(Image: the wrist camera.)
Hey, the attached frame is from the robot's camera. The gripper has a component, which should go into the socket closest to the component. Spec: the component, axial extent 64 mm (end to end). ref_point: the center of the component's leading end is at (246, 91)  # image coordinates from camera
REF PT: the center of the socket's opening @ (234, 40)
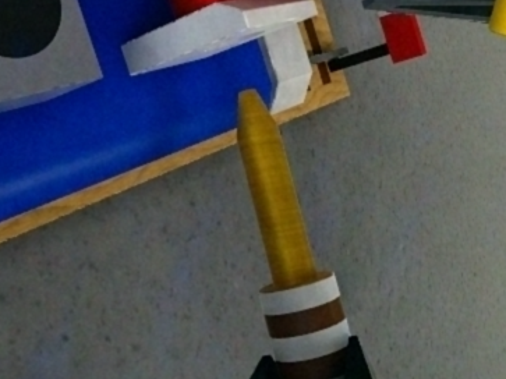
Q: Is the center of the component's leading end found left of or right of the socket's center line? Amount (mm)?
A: Left, 0.6 mm

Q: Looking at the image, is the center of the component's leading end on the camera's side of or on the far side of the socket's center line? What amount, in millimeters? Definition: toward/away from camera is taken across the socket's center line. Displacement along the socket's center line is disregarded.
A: Unclear from this view: somewhere between 6.0 mm to the camera's side and 11.0 mm to the far side. A closer look or another angle would help.

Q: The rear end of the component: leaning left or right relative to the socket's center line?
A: Left

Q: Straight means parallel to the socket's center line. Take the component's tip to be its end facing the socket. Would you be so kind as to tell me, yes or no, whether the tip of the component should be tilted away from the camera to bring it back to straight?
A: No

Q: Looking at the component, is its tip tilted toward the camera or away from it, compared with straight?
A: away

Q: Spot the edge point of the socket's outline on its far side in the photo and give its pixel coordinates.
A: (235, 42)

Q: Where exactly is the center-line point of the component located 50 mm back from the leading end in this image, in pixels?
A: (316, 362)

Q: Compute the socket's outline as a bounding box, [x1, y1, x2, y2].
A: [208, 32, 261, 48]

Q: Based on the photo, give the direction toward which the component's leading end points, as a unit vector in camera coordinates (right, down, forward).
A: [-0.25, -0.96, 0.12]

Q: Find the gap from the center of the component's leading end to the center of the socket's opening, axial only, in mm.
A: 9.5 mm

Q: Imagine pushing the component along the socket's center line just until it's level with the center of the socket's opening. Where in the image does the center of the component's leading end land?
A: (231, 41)

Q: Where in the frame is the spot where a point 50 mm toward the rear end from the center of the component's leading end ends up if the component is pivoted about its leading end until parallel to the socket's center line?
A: (323, 343)
